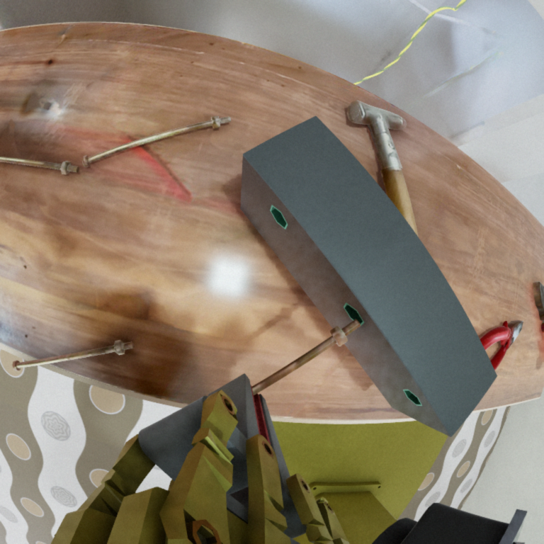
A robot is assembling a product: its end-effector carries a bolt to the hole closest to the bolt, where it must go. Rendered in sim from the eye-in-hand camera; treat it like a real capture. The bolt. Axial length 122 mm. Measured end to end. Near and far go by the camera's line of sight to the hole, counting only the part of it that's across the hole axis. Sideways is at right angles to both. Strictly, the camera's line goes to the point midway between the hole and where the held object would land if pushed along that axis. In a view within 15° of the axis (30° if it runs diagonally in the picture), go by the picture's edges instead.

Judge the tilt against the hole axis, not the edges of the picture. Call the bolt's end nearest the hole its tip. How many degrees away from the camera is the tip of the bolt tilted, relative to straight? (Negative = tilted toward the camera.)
-6°

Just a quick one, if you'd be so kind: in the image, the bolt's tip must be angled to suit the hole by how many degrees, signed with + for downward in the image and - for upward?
-6°

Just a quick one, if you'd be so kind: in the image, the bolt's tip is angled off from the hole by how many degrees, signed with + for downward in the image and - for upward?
+6°

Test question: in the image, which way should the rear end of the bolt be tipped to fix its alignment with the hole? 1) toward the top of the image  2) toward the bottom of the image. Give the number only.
2

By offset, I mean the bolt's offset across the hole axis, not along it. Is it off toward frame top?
No
